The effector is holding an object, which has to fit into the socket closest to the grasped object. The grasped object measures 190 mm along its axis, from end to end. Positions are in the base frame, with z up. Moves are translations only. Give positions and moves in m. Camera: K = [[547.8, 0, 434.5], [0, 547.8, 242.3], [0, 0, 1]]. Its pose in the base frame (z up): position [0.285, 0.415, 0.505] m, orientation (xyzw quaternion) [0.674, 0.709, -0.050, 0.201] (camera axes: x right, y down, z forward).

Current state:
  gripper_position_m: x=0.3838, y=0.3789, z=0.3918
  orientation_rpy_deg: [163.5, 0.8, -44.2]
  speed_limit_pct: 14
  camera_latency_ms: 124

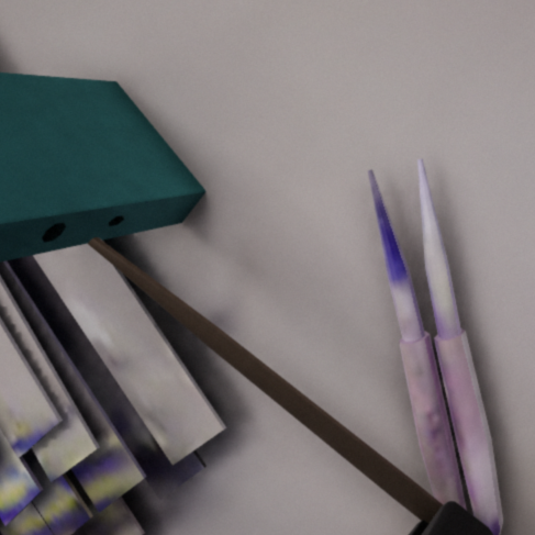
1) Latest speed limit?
14%
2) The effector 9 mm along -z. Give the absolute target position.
x=0.3838, y=0.3789, z=0.3828
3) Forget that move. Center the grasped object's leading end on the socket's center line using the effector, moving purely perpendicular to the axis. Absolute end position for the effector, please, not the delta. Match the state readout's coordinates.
x=0.3863, y=0.3764, z=0.3958
